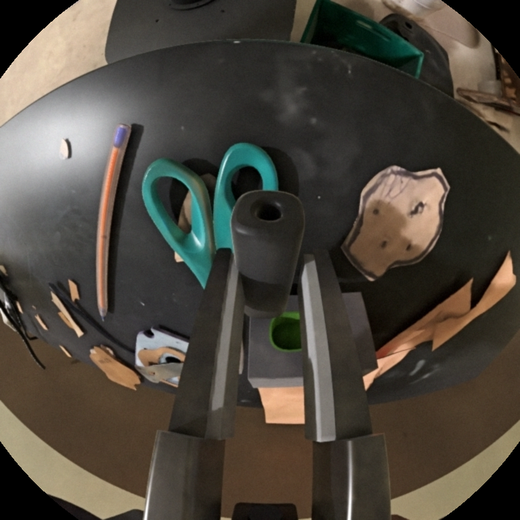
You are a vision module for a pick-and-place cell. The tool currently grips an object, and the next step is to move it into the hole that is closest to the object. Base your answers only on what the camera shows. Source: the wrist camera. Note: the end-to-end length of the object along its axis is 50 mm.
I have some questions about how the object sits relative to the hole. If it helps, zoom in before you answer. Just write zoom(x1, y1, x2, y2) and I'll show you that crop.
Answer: zoom(50, 130, 320, 400)
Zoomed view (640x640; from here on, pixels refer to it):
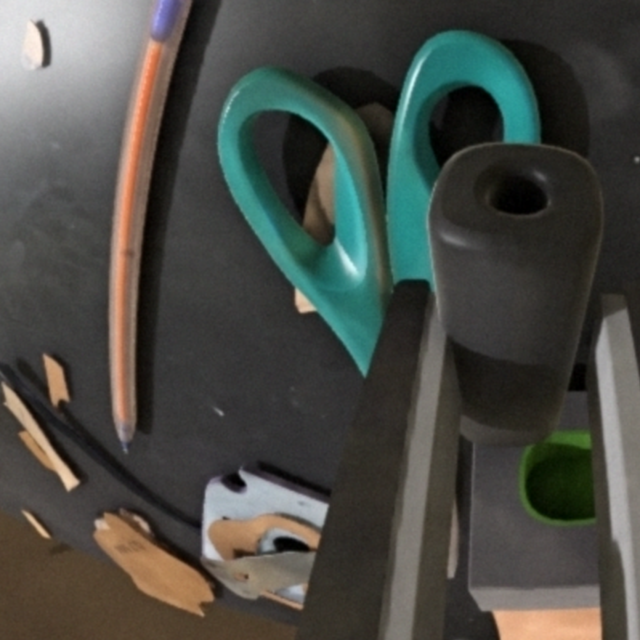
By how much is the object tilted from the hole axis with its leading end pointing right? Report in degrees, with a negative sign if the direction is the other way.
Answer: -4.3
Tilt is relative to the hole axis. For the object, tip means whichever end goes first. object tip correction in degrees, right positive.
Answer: 4.3
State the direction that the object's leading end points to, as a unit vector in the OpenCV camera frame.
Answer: [-0.02, 0.57, 0.82]
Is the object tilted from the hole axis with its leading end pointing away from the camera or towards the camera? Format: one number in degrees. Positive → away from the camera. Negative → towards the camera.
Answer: 5.4
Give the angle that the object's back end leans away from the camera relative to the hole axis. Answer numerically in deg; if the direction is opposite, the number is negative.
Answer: -5.4
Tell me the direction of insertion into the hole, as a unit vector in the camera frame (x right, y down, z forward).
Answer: [0.05, 0.65, 0.76]
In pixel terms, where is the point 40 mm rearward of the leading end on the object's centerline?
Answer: (519, 247)
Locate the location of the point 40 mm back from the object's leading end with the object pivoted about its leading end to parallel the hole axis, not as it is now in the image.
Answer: (495, 222)
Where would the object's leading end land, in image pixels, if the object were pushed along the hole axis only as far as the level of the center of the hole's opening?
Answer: (510, 445)
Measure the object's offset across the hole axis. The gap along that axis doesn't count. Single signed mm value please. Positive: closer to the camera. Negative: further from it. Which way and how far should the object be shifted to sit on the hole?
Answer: 5.9
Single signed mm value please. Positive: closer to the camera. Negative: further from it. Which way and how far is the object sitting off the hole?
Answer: -5.9
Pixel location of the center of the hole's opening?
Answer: (576, 475)
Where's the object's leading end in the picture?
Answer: (507, 403)
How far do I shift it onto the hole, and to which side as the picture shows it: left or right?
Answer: 13.4 mm to the right
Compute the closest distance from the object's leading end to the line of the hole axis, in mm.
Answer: 14.6 mm
